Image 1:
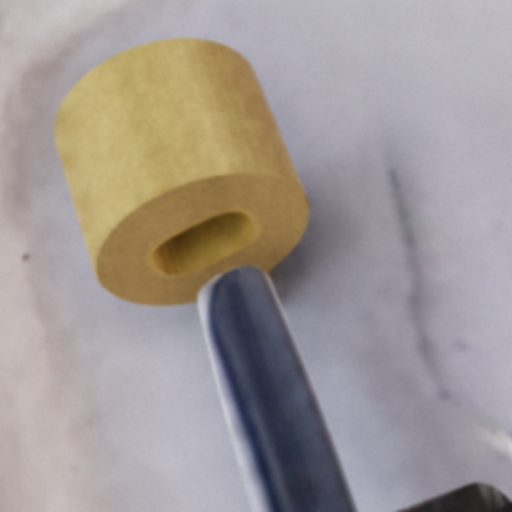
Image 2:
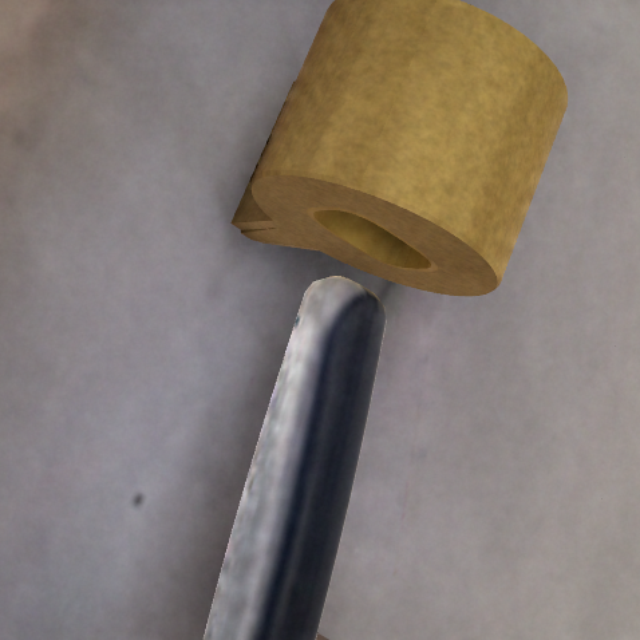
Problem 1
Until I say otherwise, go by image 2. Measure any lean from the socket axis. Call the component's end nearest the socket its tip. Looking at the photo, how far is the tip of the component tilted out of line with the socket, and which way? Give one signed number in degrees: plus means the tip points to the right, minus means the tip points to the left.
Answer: -7°

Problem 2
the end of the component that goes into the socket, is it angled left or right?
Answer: left

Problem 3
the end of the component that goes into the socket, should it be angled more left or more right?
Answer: right

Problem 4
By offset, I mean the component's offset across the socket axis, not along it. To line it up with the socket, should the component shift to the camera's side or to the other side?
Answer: the camera's side

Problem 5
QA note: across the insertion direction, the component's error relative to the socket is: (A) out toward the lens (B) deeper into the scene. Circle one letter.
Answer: B

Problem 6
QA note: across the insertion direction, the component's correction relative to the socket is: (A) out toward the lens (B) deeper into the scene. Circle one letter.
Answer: A

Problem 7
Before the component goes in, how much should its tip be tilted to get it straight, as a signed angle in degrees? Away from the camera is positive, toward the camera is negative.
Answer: -9°

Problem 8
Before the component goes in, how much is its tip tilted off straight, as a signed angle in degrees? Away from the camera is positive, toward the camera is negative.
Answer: +9°

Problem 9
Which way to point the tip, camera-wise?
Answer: Toward the camera.
